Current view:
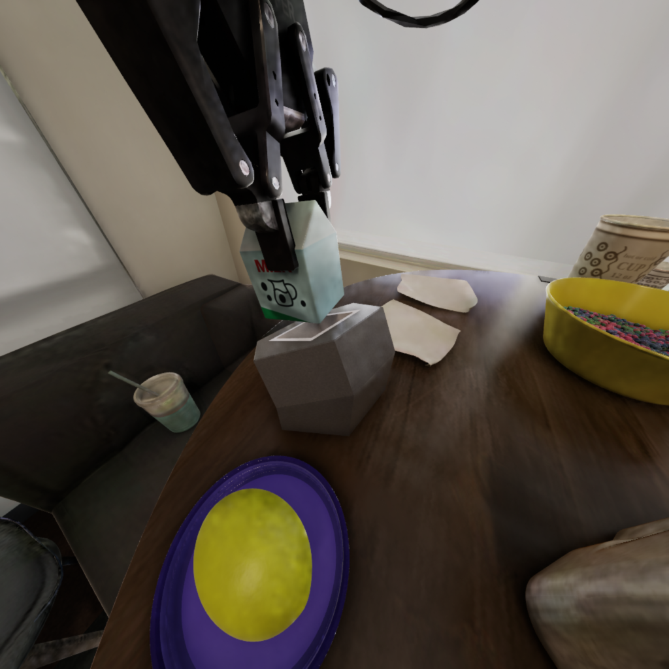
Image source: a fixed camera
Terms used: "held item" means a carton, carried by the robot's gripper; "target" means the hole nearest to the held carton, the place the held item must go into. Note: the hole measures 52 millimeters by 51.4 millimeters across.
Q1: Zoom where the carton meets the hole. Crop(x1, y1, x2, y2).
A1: crop(260, 220, 410, 370)
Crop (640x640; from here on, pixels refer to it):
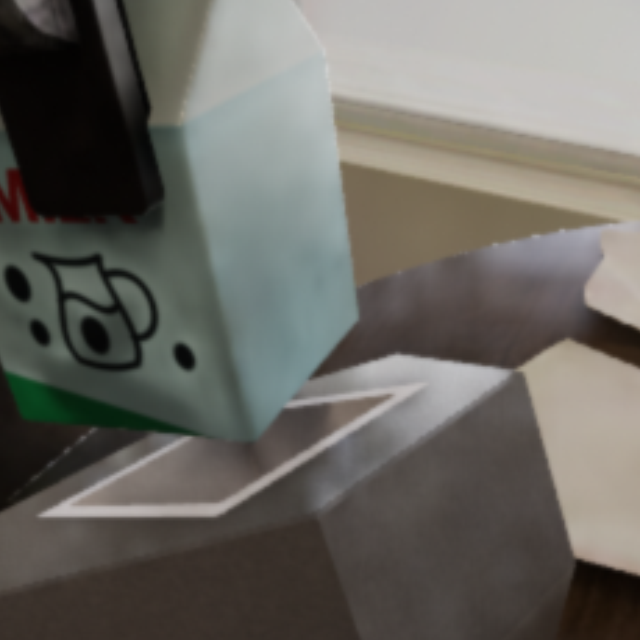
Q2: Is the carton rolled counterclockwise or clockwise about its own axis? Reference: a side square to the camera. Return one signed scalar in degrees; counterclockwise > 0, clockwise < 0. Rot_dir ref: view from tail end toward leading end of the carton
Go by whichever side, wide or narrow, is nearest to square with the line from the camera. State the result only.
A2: -35
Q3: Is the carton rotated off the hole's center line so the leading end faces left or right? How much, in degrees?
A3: 6° left
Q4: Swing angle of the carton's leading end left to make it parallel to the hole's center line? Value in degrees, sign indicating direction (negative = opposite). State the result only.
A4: -6
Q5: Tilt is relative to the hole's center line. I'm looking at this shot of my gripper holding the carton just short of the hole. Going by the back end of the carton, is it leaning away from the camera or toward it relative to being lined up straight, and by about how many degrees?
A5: Toward the camera, 19°
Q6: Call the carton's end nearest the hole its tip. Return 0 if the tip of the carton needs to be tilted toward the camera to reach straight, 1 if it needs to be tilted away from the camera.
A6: 0
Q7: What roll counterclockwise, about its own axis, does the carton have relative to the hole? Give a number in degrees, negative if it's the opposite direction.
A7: +15
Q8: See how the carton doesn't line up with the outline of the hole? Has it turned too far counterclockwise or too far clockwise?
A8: counterclockwise
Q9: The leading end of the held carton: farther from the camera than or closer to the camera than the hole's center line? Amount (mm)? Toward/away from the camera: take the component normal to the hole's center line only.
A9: Can't tell exactly from this view: probably between 7.0 mm closer and 5.0 mm farther. I'd look again from closer, or from another side.
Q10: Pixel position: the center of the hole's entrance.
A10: [229, 450]
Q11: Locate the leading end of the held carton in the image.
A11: [199, 370]
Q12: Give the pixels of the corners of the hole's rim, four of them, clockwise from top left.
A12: [63, 507], [235, 414], [399, 392], [222, 503]
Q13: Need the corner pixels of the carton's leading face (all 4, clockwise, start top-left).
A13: [22, 425], [155, 310], [360, 319], [257, 451]
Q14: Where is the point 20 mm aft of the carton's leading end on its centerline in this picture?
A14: [175, 276]
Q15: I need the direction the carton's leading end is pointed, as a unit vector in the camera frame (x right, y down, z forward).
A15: [0.15, 0.81, 0.57]
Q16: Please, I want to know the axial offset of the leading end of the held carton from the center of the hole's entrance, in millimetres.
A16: 17.4
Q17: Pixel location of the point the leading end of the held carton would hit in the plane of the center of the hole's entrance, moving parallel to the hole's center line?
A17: [229, 449]
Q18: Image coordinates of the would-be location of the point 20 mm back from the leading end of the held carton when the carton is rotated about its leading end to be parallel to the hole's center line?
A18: [162, 273]
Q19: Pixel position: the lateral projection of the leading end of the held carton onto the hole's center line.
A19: [199, 370]
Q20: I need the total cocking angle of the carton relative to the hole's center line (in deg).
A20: 20
